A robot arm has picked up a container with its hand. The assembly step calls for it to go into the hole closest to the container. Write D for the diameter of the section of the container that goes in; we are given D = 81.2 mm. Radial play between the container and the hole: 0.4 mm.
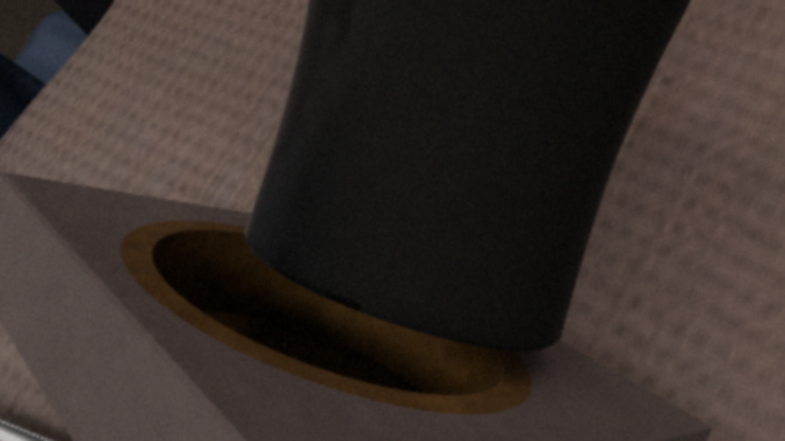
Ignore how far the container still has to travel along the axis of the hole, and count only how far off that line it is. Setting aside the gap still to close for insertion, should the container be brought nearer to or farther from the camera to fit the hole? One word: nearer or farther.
nearer
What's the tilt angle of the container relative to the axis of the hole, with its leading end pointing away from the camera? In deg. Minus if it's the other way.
-2
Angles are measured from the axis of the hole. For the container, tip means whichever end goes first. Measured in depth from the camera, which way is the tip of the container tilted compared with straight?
Toward the camera
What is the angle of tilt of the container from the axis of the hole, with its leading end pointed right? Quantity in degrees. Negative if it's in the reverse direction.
3
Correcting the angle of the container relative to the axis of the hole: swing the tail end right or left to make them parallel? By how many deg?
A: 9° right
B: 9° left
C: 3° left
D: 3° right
D
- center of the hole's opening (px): (332, 299)
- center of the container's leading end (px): (399, 285)
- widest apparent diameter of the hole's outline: 373 px
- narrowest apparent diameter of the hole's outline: 110 px
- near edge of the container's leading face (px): (392, 326)
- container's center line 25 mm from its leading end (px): (430, 190)
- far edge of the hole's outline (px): (353, 262)
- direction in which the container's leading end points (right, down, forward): [-0.30, 0.94, 0.18]
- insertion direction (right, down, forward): [-0.34, 0.92, 0.22]
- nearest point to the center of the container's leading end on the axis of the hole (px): (338, 283)
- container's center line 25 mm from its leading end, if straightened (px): (435, 192)
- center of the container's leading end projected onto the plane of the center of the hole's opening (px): (393, 299)
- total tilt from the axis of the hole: 3°
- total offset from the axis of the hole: 23 mm
